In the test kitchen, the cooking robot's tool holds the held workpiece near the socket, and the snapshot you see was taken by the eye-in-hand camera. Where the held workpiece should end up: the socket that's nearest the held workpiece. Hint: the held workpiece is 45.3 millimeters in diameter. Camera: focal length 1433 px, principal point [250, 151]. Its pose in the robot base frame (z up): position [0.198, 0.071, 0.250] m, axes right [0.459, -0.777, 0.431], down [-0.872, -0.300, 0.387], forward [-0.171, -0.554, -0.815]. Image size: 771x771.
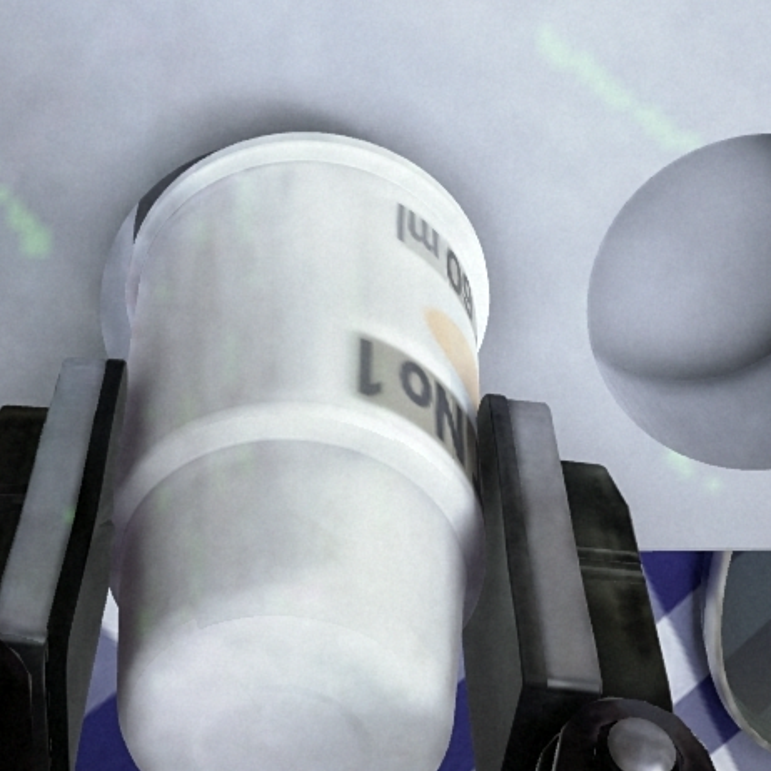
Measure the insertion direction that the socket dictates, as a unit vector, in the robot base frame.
[0.00, -0.52, -0.85]
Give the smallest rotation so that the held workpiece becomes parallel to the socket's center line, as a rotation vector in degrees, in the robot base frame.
[-6, 13, -8]
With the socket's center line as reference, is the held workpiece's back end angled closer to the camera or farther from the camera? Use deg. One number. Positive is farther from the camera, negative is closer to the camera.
+16
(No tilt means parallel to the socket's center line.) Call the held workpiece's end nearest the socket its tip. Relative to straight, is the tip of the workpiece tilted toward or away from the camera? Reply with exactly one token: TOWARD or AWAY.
TOWARD
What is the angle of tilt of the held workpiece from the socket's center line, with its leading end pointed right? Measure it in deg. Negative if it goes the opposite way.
+1
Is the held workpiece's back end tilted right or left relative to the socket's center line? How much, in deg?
1 deg left
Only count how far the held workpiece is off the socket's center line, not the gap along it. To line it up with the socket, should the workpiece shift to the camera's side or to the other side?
the other side
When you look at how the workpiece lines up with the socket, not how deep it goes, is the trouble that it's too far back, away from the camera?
No
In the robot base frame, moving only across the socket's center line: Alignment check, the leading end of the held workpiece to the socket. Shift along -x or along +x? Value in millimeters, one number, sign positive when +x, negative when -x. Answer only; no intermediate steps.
-7.1
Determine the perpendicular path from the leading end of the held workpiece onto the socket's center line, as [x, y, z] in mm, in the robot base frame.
[-7.1, 1.4, -0.9]
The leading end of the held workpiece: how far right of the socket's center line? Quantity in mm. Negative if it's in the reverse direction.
+4.5
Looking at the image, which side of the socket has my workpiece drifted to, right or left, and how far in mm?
Right, 4.5 mm
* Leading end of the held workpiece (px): [306, 290]
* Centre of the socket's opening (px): [270, 311]
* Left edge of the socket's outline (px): [100, 301]
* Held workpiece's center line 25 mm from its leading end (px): [300, 409]
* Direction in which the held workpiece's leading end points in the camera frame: [0.06, -0.44, 0.89]
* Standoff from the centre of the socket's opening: 9.8 mm
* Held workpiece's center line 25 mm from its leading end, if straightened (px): [306, 351]
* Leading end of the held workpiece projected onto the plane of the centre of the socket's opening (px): [306, 271]
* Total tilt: 16 deg
